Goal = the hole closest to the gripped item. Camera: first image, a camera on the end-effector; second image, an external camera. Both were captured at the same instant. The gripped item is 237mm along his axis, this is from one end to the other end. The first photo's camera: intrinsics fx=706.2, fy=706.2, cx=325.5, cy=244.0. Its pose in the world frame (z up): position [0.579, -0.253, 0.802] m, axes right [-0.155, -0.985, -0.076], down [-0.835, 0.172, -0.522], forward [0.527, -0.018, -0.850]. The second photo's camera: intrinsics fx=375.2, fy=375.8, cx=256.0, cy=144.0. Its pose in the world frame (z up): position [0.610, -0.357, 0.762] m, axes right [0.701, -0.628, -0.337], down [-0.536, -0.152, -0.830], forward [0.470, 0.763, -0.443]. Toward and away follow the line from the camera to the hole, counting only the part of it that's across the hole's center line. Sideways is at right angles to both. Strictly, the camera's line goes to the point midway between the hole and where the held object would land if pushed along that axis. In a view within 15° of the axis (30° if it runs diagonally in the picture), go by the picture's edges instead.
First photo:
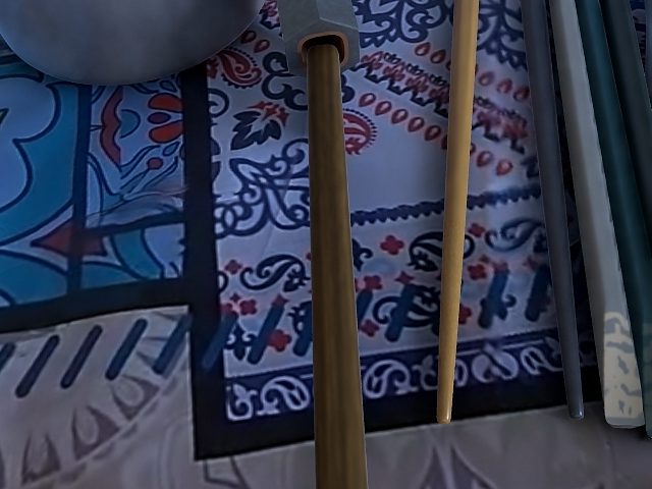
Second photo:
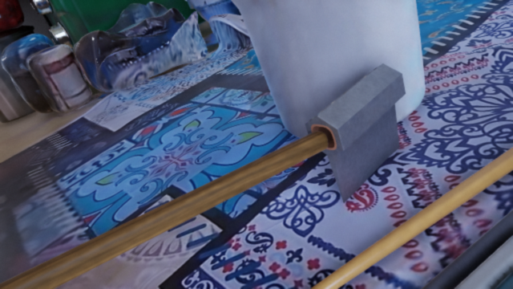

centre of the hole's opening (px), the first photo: [323, 52]
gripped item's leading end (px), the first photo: [323, 56]
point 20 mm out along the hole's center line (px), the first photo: [338, 119]
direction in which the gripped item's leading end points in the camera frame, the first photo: [-0.03, -0.75, 0.66]
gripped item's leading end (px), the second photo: [322, 139]
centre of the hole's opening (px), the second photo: [323, 137]
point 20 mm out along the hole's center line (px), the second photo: [289, 166]
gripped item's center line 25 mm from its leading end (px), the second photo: [271, 164]
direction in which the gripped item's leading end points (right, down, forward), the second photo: [0.81, -0.37, 0.45]
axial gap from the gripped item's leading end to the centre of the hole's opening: 0.6 mm
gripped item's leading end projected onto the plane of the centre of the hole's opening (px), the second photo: [323, 138]
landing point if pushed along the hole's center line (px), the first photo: [322, 54]
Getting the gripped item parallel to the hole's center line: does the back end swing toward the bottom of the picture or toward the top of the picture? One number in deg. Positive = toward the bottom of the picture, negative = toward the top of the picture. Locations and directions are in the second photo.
11
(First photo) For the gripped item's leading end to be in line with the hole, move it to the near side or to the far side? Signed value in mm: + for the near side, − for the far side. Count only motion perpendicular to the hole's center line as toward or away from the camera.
0.5
